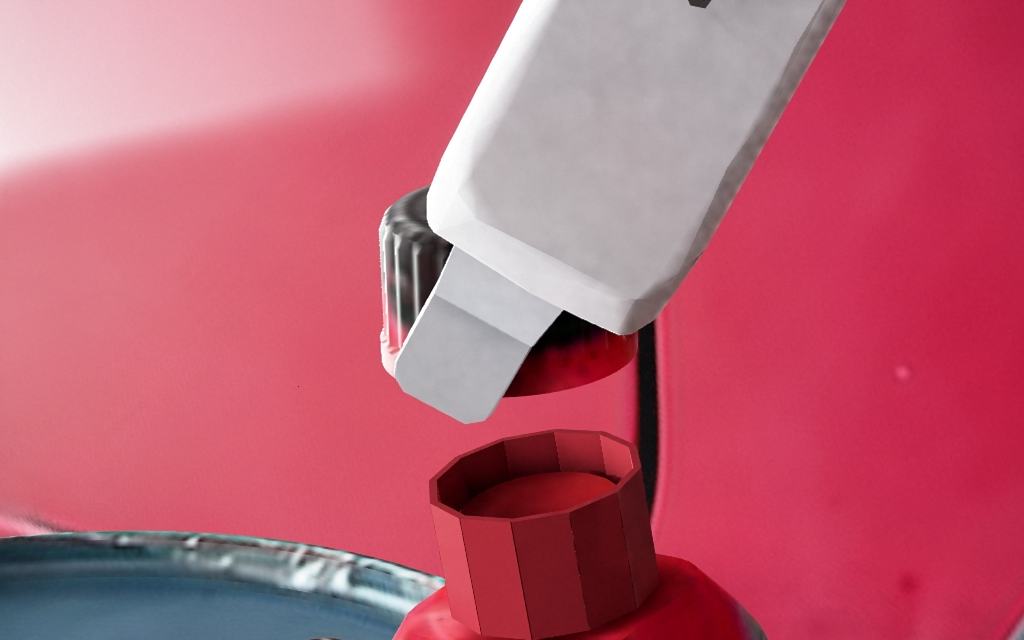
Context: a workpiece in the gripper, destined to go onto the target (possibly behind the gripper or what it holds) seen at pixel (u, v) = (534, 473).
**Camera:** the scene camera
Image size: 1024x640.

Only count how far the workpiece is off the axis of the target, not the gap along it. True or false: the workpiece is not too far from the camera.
False
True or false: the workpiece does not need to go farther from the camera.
True
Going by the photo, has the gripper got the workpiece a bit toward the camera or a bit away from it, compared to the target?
A bit away from the camera, 2 mm.
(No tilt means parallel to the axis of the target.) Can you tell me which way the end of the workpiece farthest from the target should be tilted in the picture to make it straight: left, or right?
Left
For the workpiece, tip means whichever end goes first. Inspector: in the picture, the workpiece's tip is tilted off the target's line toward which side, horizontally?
Left
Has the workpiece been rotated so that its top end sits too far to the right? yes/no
yes
